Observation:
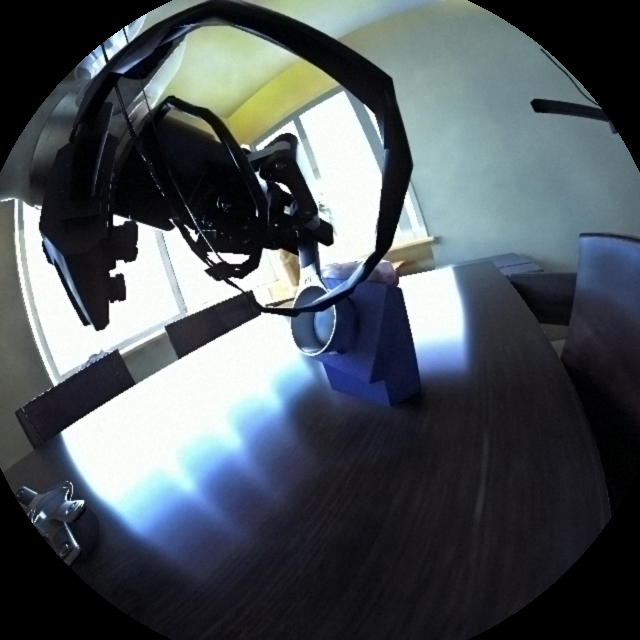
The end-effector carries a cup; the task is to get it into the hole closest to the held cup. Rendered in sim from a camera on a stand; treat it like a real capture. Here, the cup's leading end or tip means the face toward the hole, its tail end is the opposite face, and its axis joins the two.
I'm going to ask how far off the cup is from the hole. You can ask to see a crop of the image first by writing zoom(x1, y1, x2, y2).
zoom(260, 250, 400, 390)
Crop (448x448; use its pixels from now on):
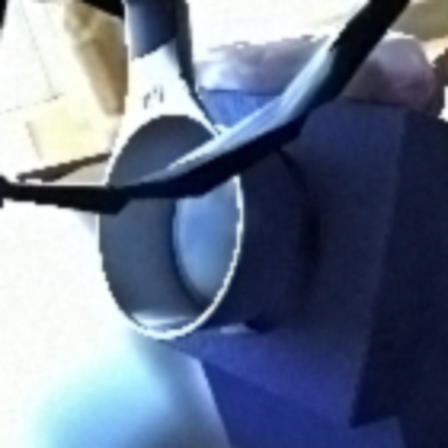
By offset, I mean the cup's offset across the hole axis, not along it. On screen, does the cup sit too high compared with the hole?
Yes
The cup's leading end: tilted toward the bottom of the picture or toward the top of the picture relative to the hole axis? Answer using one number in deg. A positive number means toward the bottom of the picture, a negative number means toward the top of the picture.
2.2
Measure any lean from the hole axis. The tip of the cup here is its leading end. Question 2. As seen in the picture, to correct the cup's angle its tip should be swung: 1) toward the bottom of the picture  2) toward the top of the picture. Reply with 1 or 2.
2
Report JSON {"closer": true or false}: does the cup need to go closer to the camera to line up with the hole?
{"closer": true}
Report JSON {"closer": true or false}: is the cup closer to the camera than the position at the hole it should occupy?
{"closer": false}
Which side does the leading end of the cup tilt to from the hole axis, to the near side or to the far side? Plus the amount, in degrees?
1.1° to the near side
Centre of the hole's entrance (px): [241, 237]
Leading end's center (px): [230, 228]
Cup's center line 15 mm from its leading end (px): [189, 225]
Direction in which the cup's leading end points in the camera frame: [0.75, 0.06, 0.66]
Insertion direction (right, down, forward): [0.74, 0.02, 0.67]
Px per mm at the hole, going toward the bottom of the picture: 3.6
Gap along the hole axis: 2 mm
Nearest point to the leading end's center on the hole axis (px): [235, 237]
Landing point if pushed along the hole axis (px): [235, 228]
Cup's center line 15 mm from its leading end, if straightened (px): [190, 227]
